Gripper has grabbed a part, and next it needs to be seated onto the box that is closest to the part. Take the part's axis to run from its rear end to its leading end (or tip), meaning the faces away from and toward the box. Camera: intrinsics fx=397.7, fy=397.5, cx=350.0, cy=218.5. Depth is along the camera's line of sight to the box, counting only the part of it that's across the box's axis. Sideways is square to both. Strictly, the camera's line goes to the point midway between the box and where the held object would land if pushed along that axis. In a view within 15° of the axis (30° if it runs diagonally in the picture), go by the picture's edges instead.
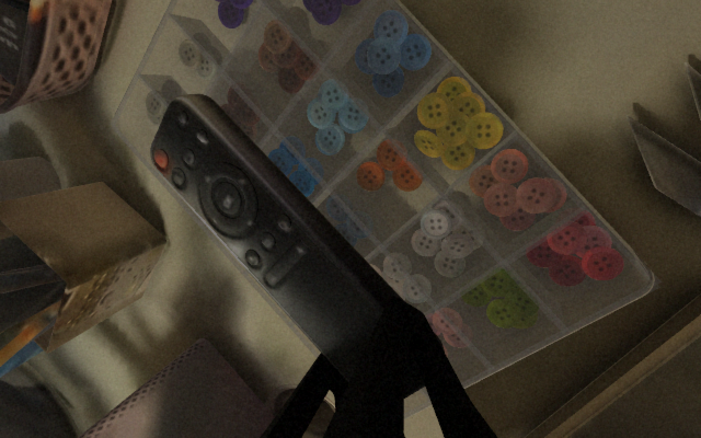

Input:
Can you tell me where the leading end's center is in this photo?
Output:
[299, 242]
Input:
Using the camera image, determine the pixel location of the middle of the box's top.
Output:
[325, 188]
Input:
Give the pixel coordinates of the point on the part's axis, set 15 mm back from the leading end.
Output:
[278, 257]
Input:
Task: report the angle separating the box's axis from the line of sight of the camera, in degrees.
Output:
29.0 deg
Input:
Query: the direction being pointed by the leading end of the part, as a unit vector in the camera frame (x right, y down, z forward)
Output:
[0.42, -0.32, 0.85]
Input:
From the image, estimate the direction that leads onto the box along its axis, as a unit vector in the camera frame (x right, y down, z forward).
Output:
[0.37, -0.30, 0.88]
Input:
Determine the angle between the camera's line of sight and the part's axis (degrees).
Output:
39.8 deg
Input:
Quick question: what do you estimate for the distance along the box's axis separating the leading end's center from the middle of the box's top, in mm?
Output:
4.1 mm
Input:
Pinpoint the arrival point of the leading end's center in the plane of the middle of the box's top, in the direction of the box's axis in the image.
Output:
[304, 239]
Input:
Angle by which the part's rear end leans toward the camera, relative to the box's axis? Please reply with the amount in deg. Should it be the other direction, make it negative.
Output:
-3.6
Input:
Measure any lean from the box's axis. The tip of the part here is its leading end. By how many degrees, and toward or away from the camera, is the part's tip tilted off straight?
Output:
3.6 degrees, toward the camera.
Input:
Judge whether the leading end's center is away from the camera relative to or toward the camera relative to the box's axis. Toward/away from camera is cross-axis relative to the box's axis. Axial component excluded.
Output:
Away
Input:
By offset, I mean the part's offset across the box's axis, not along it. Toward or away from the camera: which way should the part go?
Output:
Toward the camera
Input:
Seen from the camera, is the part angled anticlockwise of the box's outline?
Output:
Yes
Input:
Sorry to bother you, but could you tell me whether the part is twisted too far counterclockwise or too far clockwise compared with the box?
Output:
Counterclockwise
